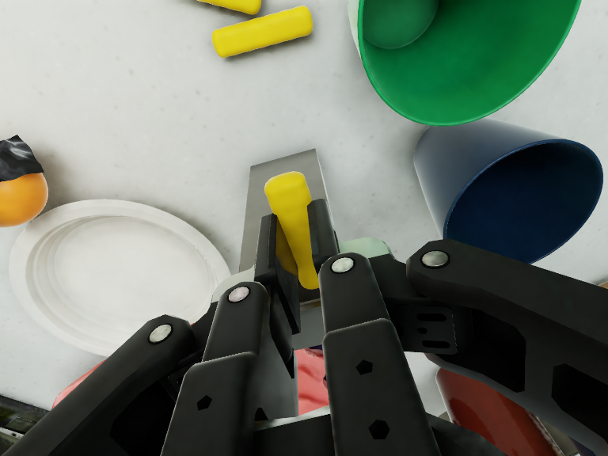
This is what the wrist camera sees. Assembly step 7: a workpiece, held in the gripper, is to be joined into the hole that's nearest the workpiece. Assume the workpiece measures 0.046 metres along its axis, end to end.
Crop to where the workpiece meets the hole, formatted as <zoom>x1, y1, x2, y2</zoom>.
<zoom>220, 140, 420, 340</zoom>
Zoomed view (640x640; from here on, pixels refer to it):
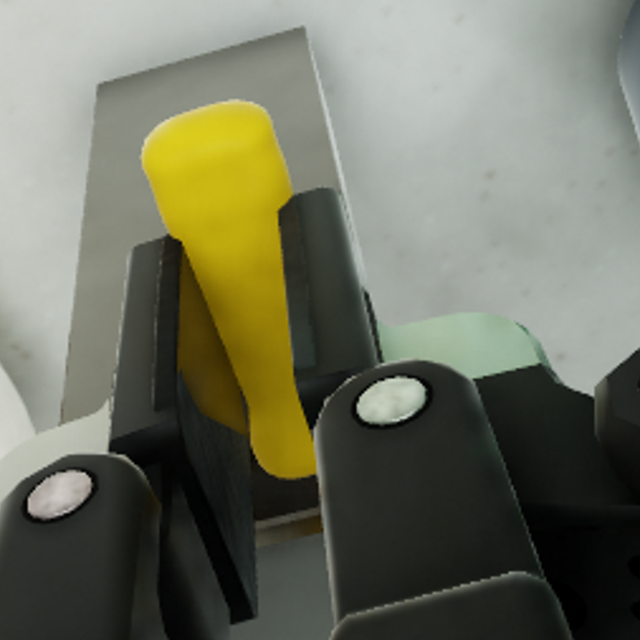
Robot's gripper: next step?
Swing the workpiece's rear end 6 deg nearer to the camera, pivoting on its leading end. Shift the workpiece 5 mm to the left. Then push it straight in.
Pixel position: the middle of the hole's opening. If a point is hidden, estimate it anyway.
[282, 478]
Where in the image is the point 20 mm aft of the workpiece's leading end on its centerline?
[271, 323]
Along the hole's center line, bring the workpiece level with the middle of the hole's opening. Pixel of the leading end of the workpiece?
[321, 466]
